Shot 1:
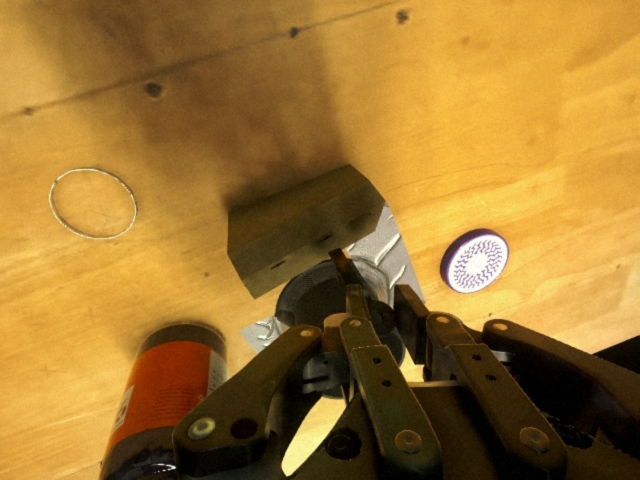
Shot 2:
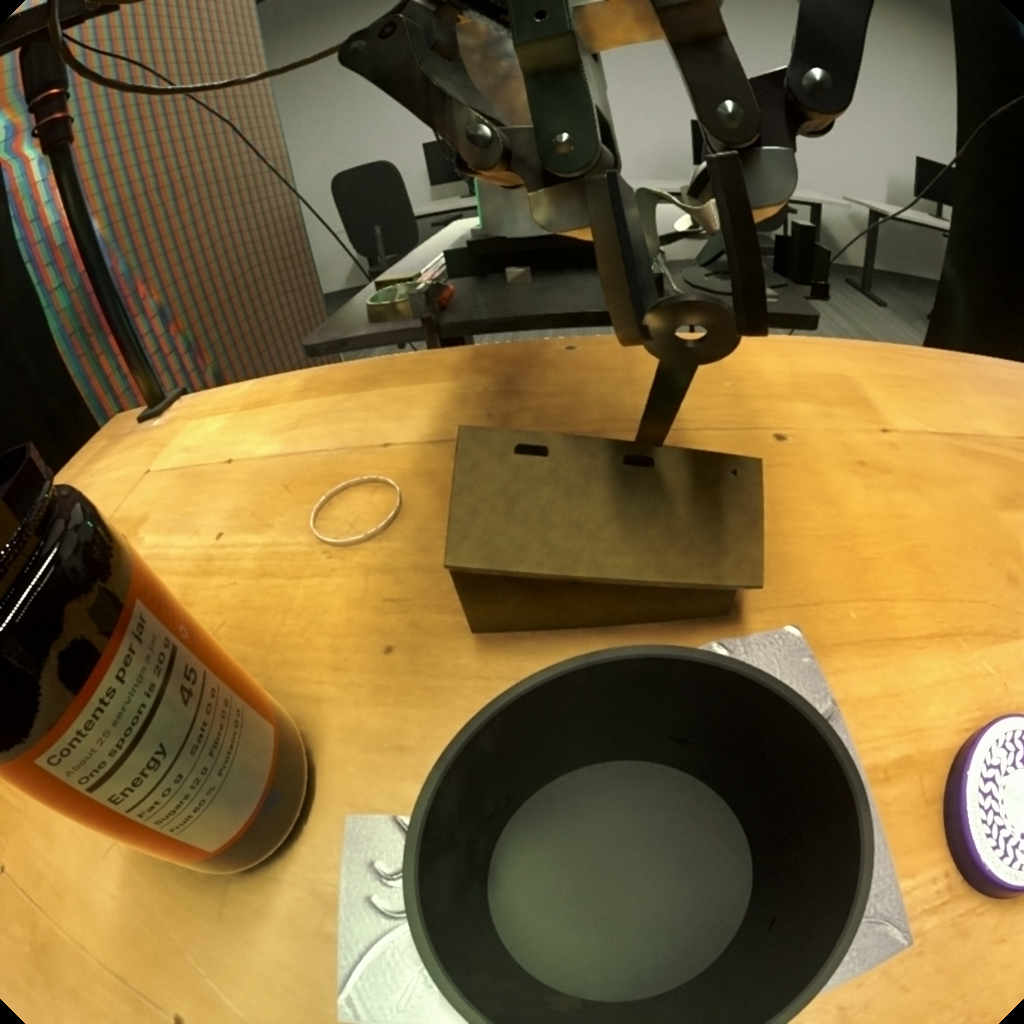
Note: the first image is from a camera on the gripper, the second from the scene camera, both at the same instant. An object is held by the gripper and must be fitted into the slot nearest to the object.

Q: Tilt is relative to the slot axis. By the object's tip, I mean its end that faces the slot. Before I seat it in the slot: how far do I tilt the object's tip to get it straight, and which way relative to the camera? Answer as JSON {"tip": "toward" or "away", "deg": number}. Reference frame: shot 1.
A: {"tip": "toward", "deg": 12.2}
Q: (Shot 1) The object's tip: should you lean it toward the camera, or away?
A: toward
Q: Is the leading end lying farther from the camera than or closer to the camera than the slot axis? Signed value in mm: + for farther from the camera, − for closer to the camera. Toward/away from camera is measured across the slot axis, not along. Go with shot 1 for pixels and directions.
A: -2.4
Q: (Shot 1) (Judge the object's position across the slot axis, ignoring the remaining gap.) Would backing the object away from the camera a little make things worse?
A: No
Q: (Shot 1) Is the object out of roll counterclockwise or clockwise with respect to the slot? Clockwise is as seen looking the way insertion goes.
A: clockwise
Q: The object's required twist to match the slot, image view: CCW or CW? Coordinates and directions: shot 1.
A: CCW
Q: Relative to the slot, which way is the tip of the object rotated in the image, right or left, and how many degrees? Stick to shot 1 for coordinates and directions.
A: Right, 2.2 degrees
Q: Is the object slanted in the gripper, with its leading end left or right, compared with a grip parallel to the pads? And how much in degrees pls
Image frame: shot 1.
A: left, 23.9 degrees
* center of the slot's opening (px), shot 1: [325, 238]
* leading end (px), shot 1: [333, 249]
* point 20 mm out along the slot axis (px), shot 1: [343, 265]
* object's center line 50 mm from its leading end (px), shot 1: [378, 322]
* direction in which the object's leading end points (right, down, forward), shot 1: [-0.43, -0.72, 0.54]
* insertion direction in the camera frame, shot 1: [-0.52, -0.78, 0.35]
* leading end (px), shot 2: [647, 443]
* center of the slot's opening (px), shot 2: [639, 460]
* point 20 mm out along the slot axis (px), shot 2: [660, 440]
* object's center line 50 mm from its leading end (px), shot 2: [695, 322]
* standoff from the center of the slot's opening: 9.6 mm
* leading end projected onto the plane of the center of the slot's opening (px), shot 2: [638, 453]
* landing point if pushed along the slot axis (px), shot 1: [325, 237]
